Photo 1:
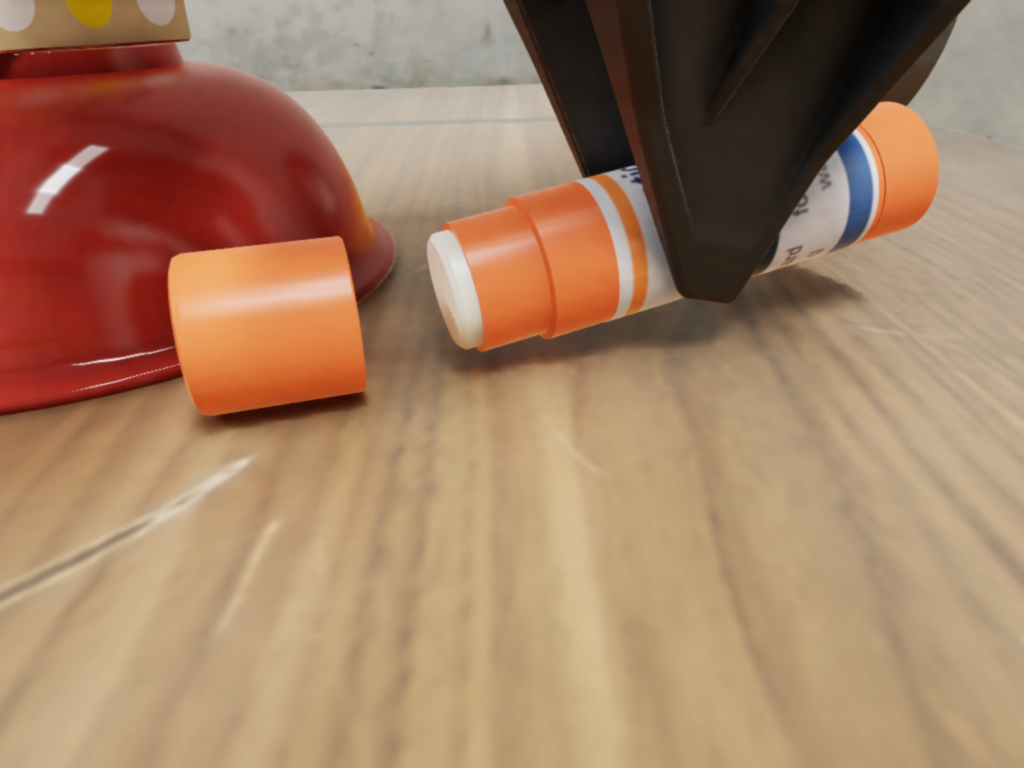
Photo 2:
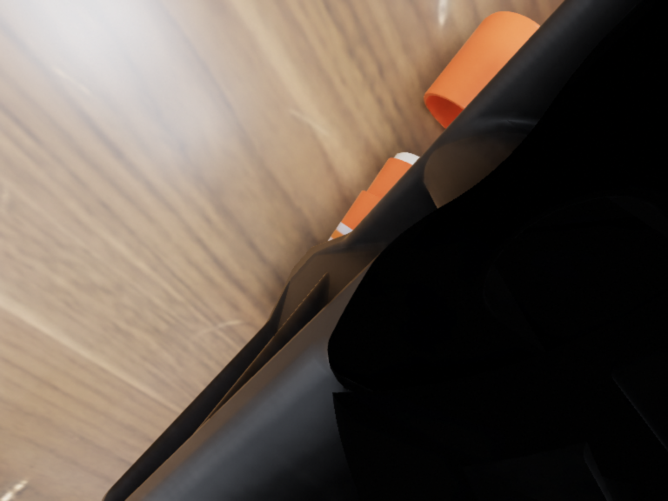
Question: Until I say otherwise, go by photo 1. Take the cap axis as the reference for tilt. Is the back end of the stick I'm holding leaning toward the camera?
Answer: Yes.
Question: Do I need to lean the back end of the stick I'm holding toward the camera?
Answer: No.
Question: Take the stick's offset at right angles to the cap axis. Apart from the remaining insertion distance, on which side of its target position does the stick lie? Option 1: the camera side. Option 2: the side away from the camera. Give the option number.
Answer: 2
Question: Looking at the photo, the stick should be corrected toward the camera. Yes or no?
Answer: Yes
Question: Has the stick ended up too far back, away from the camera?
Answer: Yes
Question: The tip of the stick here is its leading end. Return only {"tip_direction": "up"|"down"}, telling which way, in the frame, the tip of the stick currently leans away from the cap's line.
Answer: {"tip_direction": "down"}
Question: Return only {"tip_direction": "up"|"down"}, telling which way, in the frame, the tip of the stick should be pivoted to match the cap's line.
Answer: {"tip_direction": "up"}
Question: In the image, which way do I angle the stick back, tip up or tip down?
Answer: Tip up
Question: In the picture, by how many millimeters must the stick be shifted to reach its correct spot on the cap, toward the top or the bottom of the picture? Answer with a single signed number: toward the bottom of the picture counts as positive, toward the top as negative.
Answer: +1 mm
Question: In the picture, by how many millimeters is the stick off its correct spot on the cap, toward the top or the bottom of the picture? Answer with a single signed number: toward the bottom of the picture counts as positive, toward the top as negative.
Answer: -1 mm
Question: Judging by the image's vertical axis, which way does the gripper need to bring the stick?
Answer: Down
